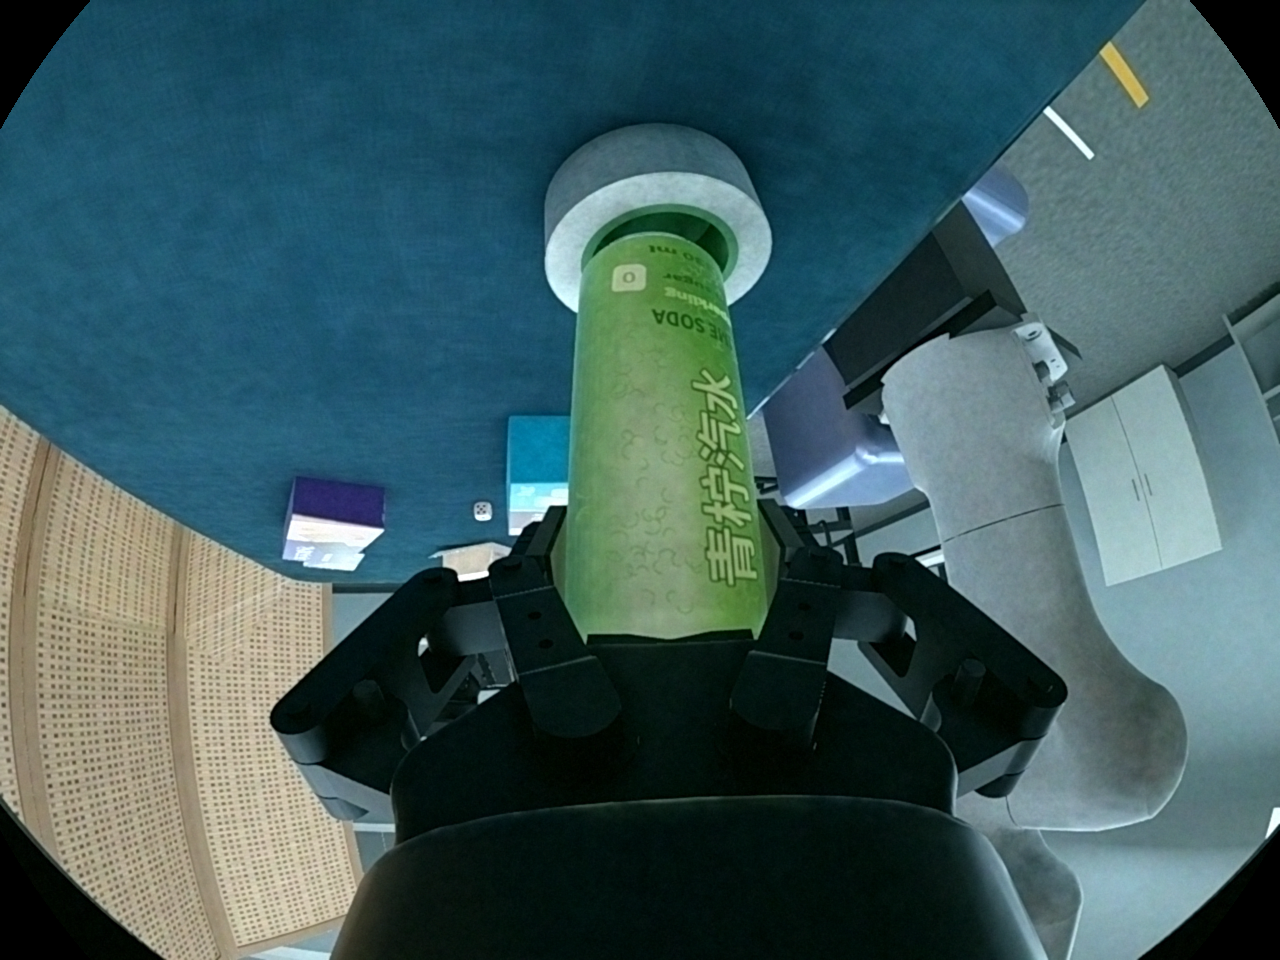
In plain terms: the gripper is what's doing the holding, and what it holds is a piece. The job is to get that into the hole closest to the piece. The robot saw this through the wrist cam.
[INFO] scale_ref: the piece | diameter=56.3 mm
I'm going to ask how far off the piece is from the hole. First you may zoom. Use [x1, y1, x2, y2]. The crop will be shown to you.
[120, 0, 860, 740]
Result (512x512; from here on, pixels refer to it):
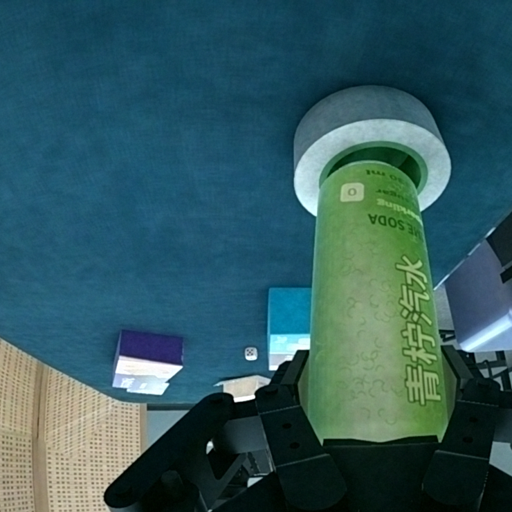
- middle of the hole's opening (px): x=374, y=182
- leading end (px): x=367, y=192
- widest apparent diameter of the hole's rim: 96 px
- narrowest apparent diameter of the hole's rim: 64 px
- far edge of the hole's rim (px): x=378, y=210
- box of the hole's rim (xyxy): [325, 146, 421, 211]
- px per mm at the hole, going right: 1.7
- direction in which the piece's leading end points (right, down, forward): [-0.02, -0.91, 0.41]
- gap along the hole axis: 10.0 mm
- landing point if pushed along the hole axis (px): x=365, y=180
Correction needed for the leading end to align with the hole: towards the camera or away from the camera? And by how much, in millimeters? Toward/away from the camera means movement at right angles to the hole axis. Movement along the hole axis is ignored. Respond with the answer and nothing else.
2.9 mm away
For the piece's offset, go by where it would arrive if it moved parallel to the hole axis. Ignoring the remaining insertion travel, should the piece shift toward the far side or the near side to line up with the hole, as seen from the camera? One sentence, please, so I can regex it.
It should shift toward the far side.
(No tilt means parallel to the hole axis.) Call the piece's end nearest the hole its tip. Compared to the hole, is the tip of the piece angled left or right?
Right.
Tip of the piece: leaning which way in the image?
Right
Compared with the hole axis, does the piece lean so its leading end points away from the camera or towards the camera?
away
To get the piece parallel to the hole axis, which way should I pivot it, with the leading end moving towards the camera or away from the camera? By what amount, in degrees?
6° towards
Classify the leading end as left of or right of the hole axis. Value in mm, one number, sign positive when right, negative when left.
-5.1
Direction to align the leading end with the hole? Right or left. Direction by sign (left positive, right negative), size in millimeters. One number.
-5.1
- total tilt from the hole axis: 8°
